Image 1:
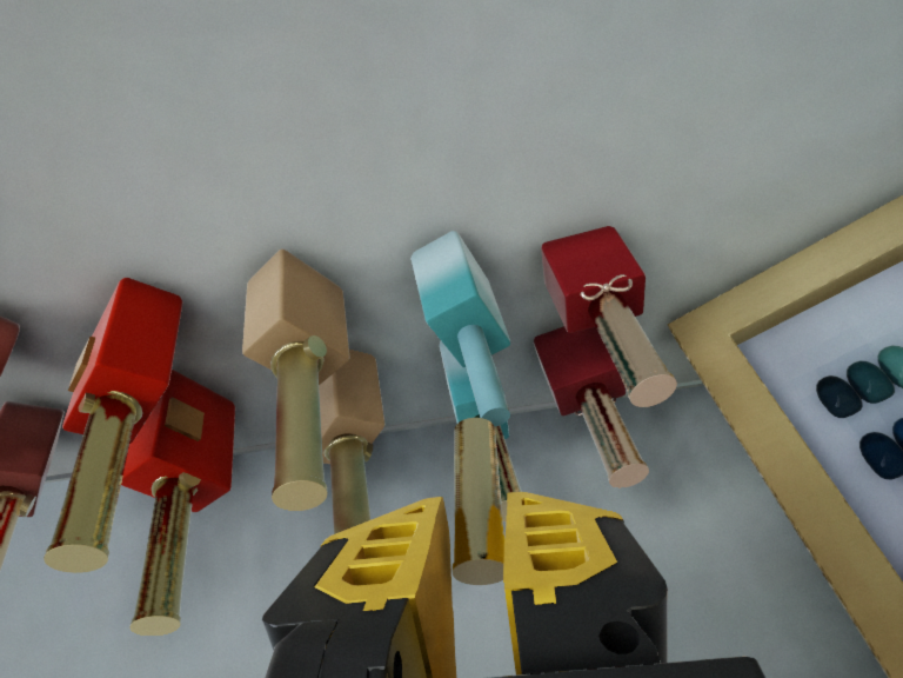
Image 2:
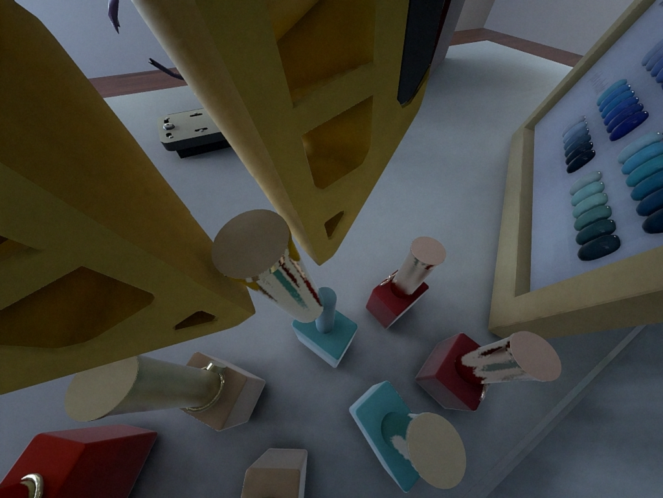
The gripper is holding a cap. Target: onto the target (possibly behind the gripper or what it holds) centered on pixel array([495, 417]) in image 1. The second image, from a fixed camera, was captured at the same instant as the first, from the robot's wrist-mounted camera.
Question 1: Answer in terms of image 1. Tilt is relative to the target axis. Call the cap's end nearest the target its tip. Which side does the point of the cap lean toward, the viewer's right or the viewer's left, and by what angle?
The viewer's right, 10°
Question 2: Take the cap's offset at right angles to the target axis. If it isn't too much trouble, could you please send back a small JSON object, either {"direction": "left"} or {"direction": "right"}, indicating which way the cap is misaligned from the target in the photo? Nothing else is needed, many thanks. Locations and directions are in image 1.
{"direction": "left"}
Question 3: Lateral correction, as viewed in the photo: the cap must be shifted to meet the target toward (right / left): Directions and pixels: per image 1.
Right
